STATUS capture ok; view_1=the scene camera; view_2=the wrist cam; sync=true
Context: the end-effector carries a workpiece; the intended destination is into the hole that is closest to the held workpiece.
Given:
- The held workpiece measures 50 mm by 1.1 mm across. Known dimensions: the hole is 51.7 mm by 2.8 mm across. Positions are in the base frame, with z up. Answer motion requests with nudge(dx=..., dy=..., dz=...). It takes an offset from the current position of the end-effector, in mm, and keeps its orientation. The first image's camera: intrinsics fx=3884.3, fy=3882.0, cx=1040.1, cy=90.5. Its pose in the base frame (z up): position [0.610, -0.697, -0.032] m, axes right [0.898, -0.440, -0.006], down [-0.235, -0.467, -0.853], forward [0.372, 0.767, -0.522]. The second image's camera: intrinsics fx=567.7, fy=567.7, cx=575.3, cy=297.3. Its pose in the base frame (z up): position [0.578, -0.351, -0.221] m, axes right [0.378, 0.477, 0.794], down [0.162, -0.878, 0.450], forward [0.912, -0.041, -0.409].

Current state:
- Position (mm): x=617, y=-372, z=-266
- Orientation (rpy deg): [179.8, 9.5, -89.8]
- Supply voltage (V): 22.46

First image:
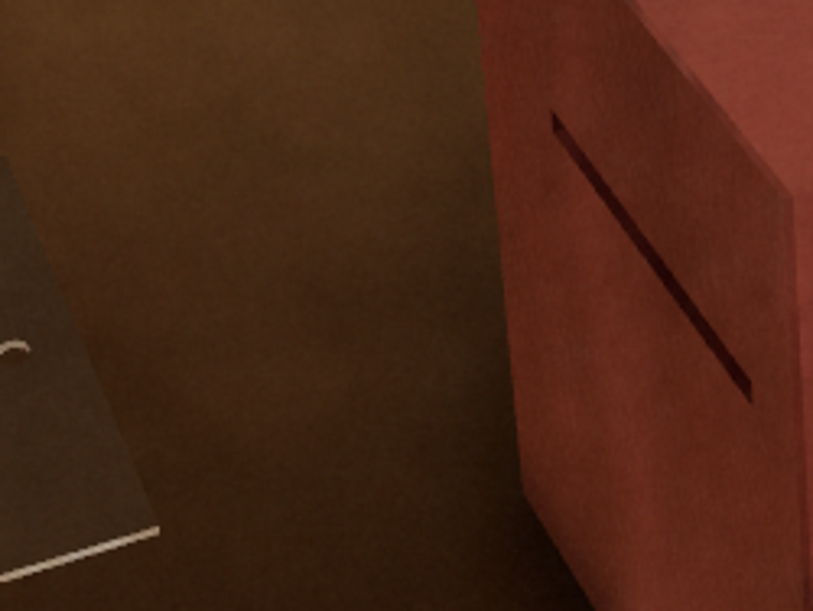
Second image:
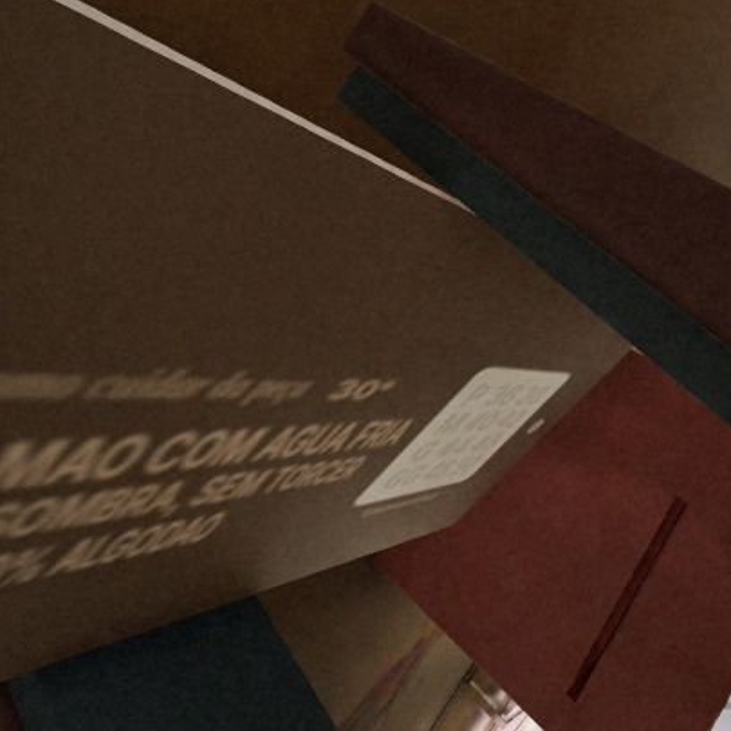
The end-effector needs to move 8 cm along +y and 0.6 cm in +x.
nudge(dx=6, dy=80, dz=0)
